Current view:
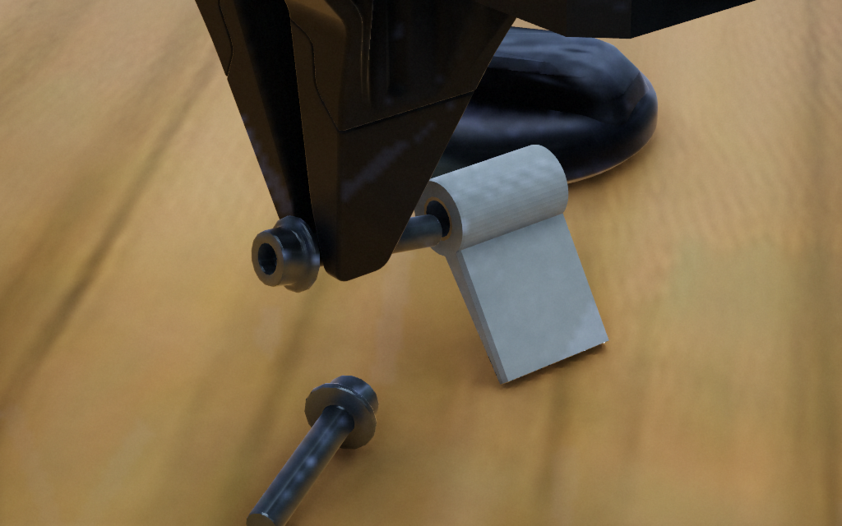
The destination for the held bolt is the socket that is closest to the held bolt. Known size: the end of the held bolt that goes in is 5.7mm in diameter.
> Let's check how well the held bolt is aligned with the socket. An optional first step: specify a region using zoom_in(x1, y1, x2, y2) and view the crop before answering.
zoom_in(390, 190, 490, 290)
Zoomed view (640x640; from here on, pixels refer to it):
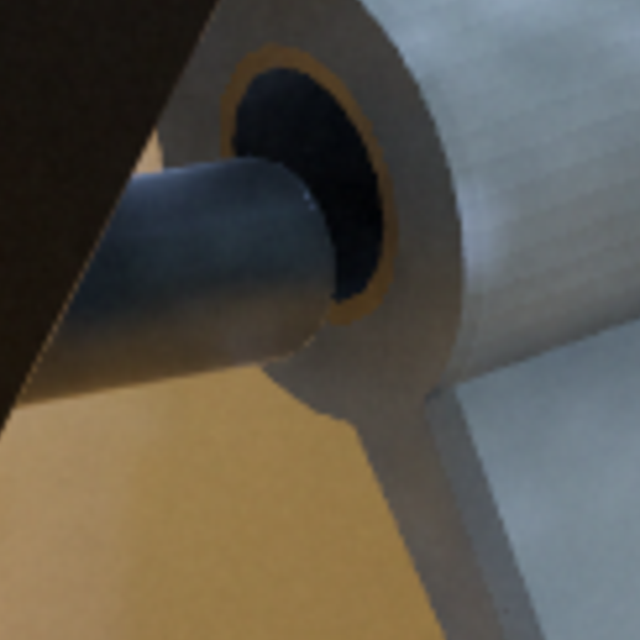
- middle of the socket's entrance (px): (307, 184)
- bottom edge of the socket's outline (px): (348, 301)
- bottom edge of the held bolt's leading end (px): (299, 357)
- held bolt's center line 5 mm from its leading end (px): (137, 280)
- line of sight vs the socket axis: 56°
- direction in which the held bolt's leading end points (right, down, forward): [0.77, -0.14, 0.63]
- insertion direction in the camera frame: [0.79, -0.29, 0.54]
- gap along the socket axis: 3.1 mm
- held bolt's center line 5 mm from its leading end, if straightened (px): (133, 307)
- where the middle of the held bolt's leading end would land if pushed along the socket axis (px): (361, 226)

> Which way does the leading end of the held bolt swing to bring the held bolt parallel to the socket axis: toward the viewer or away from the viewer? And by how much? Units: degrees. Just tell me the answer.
6° toward

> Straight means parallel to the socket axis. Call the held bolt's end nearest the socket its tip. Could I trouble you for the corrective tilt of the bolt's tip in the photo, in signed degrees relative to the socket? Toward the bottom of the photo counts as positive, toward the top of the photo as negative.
-7°

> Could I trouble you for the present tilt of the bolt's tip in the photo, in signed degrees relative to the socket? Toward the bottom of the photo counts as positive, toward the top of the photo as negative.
+7°

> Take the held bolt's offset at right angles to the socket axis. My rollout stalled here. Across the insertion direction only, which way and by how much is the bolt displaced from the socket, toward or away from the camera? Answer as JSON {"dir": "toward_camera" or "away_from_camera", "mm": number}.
{"dir": "toward_camera", "mm": 1.8}

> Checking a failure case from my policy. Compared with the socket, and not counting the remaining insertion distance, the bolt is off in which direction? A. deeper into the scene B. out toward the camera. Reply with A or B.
B
